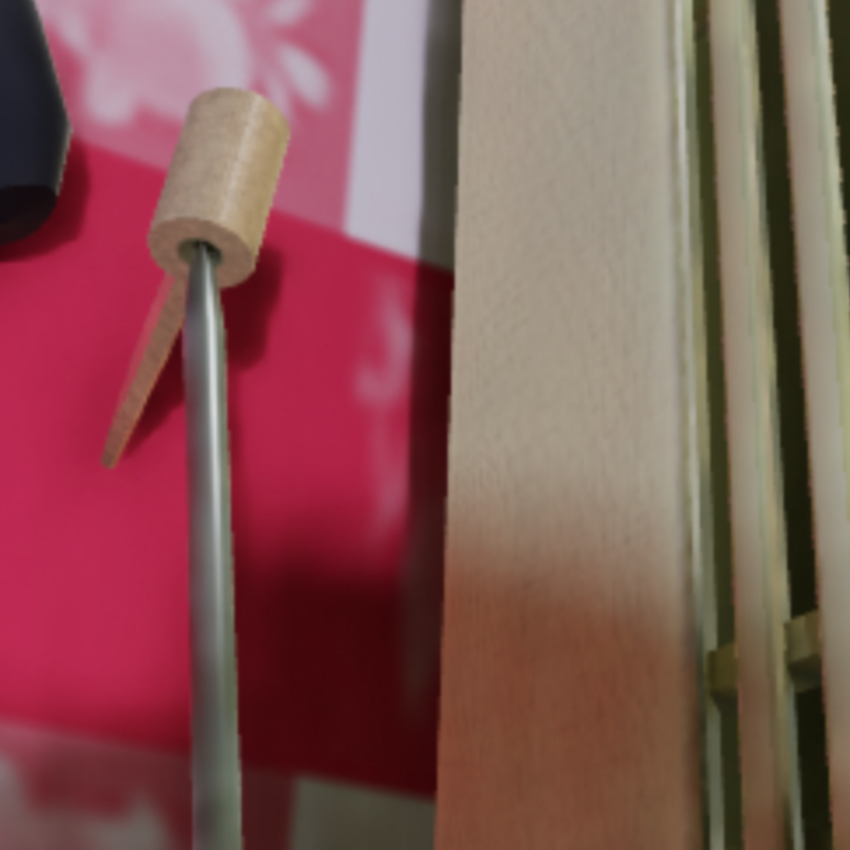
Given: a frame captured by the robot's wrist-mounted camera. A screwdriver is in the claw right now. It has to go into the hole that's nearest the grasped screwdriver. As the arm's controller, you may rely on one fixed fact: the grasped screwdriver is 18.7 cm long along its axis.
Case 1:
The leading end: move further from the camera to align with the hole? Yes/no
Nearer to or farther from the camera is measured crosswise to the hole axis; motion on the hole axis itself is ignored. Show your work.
Leading end at (201, 245), hole at (200, 254)
Gap along the axis ≈ 0.2 mm
Pushed straight in, it lands at (201, 243)
Its miss has a component of 10.2 px nearer to the camera
Scale that way ≈ 5.32 px/mm
Offset = 10.2 / 5.32 = 1.9 mm
Answer: yes
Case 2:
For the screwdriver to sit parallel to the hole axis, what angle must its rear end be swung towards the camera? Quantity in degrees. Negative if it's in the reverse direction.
-3
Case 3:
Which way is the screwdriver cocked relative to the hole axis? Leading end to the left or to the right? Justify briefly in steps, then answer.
Leading end at (201, 245)
50 mm back along its center line: (212, 645)
If it were straight, that would be at (87, 634)
The difference has a component of 122.9 px to the right
At about 9.94 px/mm, that's 122.9 / 9.94 = 12.4 mm
Its rear end leans asin(12.4 / 50) = 14° that way, so its leading end points to the left
Answer: left
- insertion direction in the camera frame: [0.24, -0.88, 0.42]
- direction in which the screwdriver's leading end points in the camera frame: [-0.02, -0.90, 0.43]
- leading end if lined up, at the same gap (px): (199, 255)
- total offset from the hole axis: 1.9 mm
